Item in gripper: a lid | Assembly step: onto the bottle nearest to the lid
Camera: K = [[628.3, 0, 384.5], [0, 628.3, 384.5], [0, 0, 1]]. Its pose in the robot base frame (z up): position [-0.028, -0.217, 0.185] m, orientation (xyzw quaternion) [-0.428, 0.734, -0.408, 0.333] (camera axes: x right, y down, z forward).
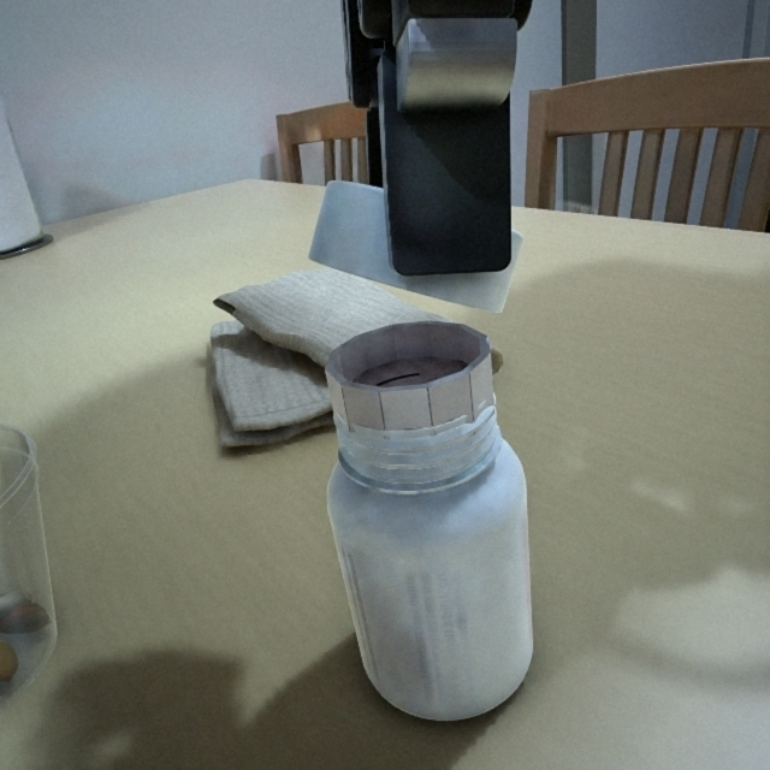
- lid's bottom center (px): (405, 285)
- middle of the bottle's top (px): (407, 352)
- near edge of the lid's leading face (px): (418, 294)
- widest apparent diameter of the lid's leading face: 201 px
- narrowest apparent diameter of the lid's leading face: 8 px
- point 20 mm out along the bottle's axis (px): (395, 267)
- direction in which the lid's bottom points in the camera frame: [-0.27, 0.94, 0.20]
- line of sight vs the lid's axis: 88°
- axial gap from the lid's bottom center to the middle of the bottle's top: 15.0 mm
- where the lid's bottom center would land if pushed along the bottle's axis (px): (413, 347)
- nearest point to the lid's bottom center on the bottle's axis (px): (398, 289)
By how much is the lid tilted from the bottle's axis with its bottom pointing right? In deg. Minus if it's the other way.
-23
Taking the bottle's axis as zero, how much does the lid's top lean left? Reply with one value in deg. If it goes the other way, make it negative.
-23
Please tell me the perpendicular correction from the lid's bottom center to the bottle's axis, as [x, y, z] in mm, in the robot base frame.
[-1.5, 2.3, 0.0]
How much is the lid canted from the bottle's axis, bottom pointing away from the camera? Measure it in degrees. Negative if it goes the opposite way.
-15
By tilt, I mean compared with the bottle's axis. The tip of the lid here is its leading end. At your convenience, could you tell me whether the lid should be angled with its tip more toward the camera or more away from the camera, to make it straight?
Away
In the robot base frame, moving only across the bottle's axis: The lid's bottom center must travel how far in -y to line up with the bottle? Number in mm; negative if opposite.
-2.3
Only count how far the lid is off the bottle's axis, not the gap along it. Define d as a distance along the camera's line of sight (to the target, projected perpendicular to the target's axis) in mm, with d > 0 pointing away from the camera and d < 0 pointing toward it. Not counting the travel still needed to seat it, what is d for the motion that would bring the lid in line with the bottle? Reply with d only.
-2.3
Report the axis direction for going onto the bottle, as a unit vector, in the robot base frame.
[0.00, 0.00, -1.00]
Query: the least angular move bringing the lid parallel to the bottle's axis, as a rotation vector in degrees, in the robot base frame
[-27, -4, 0]
